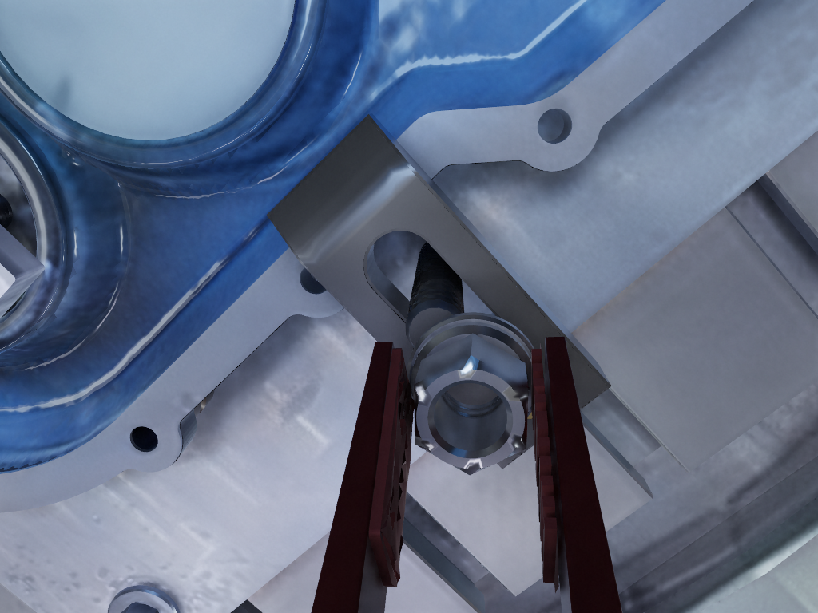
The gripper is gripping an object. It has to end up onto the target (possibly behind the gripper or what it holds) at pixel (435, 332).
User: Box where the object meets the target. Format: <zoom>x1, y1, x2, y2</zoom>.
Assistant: <zoom>360, 270, 540, 450</zoom>
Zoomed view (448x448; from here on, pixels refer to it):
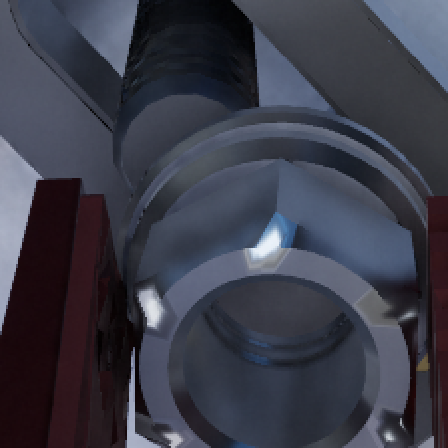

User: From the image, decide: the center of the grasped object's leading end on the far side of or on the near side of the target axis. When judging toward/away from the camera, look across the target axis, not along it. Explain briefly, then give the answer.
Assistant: Leading end at (282, 264), target at (186, 155)
Gap along the axis ≈ 2.8 mm
Pushed straight on, it lands at (281, 253)
Its miss has a component of 99.3 px to the far side
Scale that way ≈ 9.58 px/mm
Offset = 99.3 / 9.58 = 10.4 mm
So: Far side

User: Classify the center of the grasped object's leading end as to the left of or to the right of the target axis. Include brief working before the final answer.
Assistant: Leading end at (282, 264), target at (186, 155)
Gap along the axis ≈ 2.8 mm
Pushed straight on, it lands at (281, 253)
Its miss has a component of 92.9 px right
Scale that way ≈ 10.27 px/mm
Offset = 92.9 / 10.27 = 9.0 mm
So: Right

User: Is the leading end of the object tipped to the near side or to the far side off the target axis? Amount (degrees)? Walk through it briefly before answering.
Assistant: If it were straight, the object would be seen about 23° from end-on
It's seen about 21° from end-on
Its tail end leans 23 - 21 = 2° to the near side, so its leading end points to the far side
So: 2° to the far side

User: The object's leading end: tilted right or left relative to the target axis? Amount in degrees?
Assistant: 4° right

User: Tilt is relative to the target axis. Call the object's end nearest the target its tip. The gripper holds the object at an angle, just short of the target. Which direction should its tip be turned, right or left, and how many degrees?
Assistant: Left, 4 degrees

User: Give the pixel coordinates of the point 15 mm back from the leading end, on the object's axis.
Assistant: (277, 325)

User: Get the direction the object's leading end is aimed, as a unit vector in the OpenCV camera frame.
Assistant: [0.12, -0.26, 0.96]

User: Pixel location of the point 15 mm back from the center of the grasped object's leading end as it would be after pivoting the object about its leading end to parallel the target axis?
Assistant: (288, 329)

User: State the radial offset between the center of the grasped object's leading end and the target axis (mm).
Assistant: 13.8
